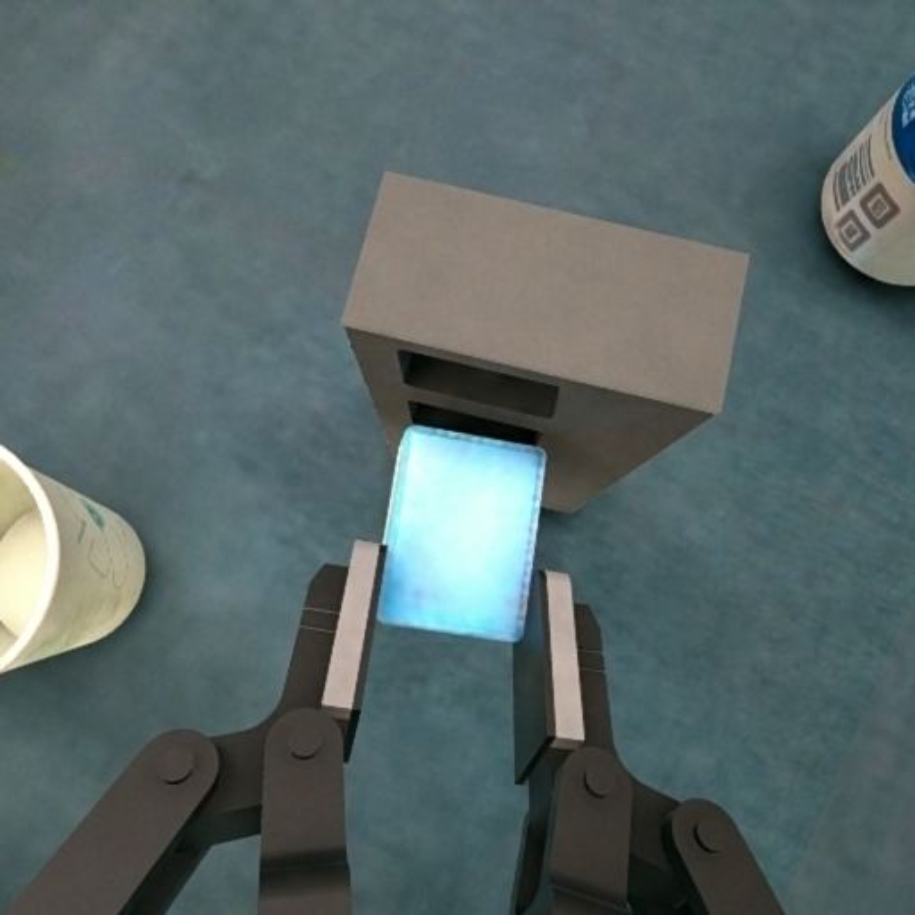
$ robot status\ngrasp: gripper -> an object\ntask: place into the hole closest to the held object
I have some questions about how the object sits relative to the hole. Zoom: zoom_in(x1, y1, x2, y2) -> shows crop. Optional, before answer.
zoom_in(240, 270, 670, 700)
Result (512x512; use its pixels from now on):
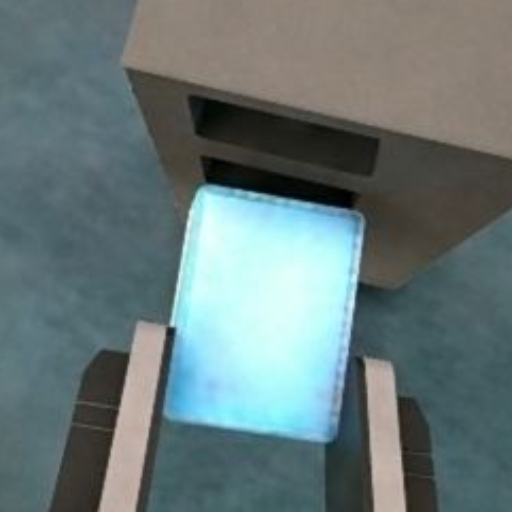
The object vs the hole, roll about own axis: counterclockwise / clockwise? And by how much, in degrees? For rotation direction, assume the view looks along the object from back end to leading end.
8° clockwise
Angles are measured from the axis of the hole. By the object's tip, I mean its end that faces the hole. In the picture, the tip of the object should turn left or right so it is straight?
right
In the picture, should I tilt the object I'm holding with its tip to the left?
No
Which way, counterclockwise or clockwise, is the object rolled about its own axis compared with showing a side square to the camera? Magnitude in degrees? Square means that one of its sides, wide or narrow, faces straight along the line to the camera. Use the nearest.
8° clockwise
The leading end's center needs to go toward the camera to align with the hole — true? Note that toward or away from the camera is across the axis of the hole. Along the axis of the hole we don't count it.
no
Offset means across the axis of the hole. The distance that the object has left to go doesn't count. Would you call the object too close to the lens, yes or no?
Yes
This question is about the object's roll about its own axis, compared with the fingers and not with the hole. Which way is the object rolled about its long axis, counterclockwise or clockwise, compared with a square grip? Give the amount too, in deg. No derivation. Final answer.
1° clockwise
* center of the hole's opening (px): (278, 187)
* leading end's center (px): (274, 207)
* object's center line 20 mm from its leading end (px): (259, 308)
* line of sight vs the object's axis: 78°
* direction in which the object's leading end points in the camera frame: [0.15, -0.97, 0.19]
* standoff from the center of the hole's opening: 6 mm
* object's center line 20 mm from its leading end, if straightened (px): (250, 306)
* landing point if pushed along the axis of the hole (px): (281, 178)
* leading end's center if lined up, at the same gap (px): (271, 215)
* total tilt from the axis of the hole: 5°
